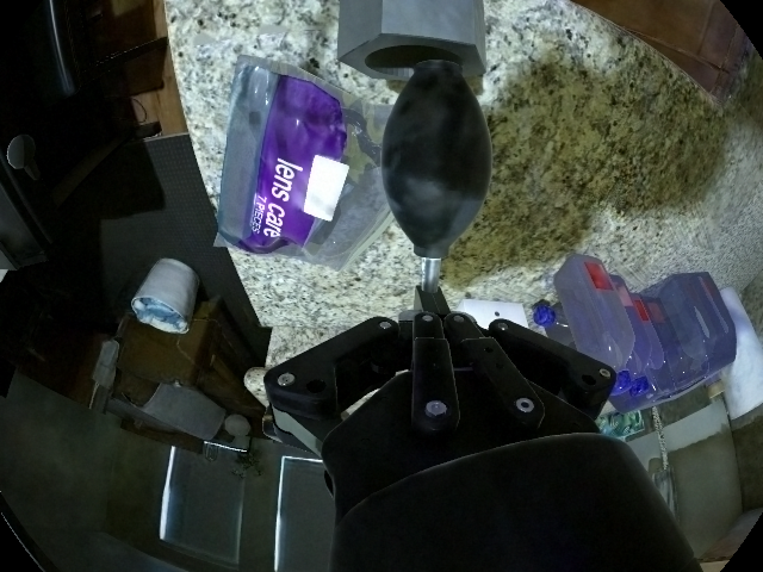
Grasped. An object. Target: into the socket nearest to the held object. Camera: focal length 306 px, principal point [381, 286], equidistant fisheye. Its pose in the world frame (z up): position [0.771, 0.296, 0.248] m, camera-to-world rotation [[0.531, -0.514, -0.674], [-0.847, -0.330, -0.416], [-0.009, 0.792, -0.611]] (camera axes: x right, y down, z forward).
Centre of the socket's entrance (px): [414, 63]
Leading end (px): [437, 67]
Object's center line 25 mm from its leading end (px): [437, 114]
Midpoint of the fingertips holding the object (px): [425, 301]
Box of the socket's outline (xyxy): [364, 45, 464, 77]
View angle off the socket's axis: 70 degrees
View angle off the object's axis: 70 degrees
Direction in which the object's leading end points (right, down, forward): [0.01, -0.93, -0.36]
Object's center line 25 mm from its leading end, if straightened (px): [437, 114]
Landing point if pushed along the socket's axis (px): [437, 65]
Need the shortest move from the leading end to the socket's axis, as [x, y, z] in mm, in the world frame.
[-5.8, 9.7, 0.1]
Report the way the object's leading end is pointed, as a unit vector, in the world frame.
[0.73, 0.45, -0.52]
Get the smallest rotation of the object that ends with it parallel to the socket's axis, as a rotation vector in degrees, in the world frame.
[0, -1, -1]
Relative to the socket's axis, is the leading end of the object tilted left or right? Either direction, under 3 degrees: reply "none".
none
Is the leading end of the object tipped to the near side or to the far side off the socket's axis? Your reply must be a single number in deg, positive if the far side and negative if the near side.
1
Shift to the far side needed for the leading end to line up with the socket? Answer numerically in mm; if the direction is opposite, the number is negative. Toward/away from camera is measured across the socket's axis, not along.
-1.6
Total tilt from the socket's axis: 1 degree
